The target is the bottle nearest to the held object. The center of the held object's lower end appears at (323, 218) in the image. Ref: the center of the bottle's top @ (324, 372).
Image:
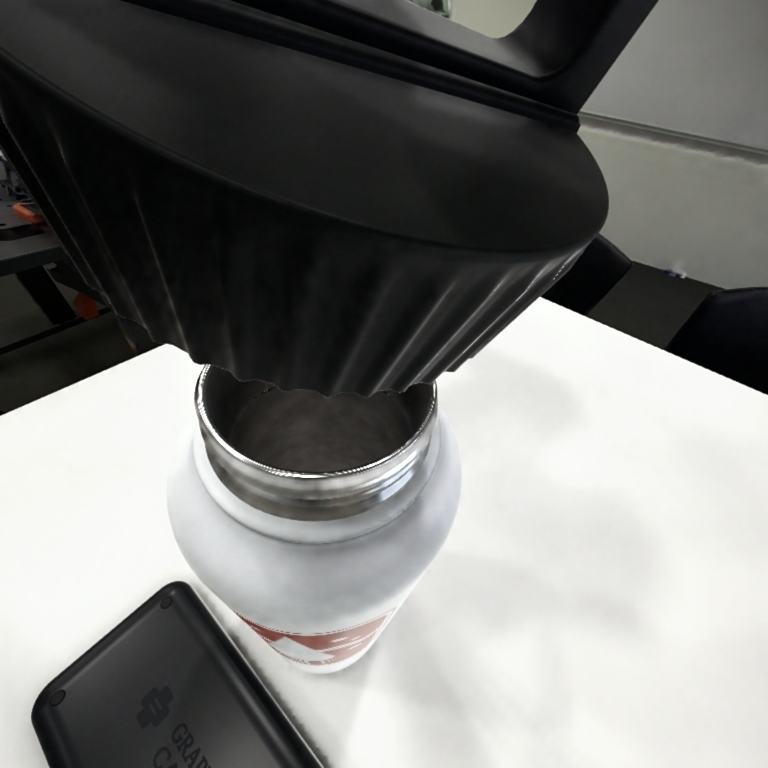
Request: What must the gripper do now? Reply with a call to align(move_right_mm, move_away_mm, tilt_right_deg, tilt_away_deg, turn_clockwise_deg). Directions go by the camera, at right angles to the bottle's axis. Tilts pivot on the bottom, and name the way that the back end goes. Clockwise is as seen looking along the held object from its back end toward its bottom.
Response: align(-0.3, 0.2, -10, 14, 0)
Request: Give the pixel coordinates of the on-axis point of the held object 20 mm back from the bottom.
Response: (353, 65)
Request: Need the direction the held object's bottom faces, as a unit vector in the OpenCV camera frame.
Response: [-0.33, 0.49, 0.81]
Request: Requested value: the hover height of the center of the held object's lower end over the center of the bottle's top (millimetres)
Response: 36 mm
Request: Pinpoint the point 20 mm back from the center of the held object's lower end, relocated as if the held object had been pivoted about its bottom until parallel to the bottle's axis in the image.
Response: (322, 48)
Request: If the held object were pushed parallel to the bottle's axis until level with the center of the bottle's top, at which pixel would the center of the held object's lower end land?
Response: (325, 373)
